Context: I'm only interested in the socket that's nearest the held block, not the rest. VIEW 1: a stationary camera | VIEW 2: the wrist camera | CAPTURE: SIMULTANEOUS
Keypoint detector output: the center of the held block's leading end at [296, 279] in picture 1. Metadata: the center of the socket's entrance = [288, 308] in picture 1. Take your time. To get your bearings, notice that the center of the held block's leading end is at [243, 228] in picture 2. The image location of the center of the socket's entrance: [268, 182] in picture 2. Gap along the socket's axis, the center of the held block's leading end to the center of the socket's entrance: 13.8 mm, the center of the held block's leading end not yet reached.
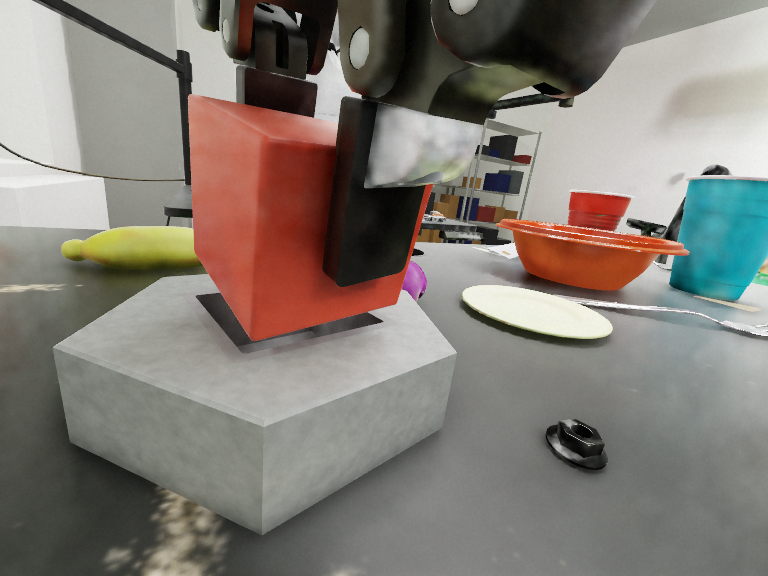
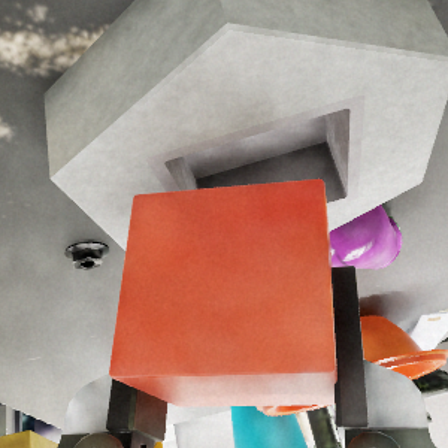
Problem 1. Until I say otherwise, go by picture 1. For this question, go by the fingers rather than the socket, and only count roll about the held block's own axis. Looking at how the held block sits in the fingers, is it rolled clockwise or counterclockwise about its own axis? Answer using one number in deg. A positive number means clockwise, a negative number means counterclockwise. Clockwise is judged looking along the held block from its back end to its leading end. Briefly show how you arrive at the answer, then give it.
Across its leading end, its midline runs from [217, 291] to [355, 270]
Square in the fingers, that would run from [218, 291] to [355, 270]
So it's rolled about 0°
Answer: 0
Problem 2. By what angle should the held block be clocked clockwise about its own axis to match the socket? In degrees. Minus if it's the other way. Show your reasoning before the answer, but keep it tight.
Across its leading end, its midline runs from [217, 291] to [355, 270]
Matched to the socket, that would run from [217, 290] to [356, 271]
So it's rolled about 1° counterclockwise
Answer: 1
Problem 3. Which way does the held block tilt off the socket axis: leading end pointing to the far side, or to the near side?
Far side
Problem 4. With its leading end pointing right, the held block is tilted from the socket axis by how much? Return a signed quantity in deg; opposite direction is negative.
-4
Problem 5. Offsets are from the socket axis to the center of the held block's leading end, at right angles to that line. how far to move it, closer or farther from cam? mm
farther, 10.4 mm
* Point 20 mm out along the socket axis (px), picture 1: [290, 252]
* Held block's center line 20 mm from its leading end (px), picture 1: [304, 219]
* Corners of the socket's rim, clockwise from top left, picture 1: [194, 295], [314, 282], [385, 321], [243, 354]
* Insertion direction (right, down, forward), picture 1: [-0.12, 0.95, 0.29]
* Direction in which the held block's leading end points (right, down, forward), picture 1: [-0.23, 0.85, 0.47]
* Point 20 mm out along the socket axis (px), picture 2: [286, 242]
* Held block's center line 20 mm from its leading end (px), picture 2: [242, 297]
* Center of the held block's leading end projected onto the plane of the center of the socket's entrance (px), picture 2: [233, 187]
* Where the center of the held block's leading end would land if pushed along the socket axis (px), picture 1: [294, 320]
